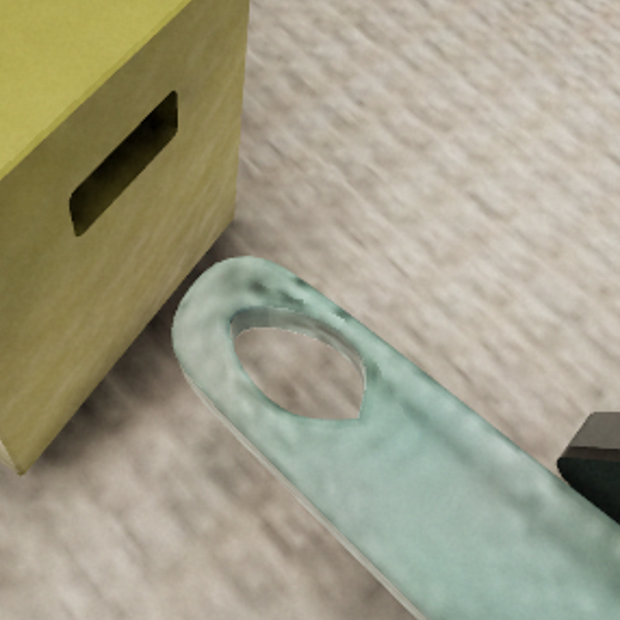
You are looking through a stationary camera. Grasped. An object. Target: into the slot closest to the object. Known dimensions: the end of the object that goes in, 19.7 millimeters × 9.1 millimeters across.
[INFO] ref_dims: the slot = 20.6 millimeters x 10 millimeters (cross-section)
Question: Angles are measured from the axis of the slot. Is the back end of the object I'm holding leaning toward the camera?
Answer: Yes.
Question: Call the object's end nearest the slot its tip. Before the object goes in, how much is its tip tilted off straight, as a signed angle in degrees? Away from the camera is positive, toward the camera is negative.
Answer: +6.7°
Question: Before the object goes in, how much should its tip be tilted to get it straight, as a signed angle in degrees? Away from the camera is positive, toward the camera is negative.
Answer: -6.7°
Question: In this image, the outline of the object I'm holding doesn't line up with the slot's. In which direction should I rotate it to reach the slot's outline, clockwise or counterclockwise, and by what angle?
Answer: Clockwise, 7.0°.
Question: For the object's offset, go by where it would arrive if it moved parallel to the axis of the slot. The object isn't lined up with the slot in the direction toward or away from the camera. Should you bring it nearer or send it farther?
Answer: Nearer
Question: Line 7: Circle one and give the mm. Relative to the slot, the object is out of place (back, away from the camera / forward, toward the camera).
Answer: Back, away from the camera, 10.6 mm
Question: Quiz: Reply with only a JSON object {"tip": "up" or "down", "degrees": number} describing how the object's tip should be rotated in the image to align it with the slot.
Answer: {"tip": "down", "degrees": 8.3}
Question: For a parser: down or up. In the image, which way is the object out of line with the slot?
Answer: down
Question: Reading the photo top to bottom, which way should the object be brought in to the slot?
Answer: Toward the top
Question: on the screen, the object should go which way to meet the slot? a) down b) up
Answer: b
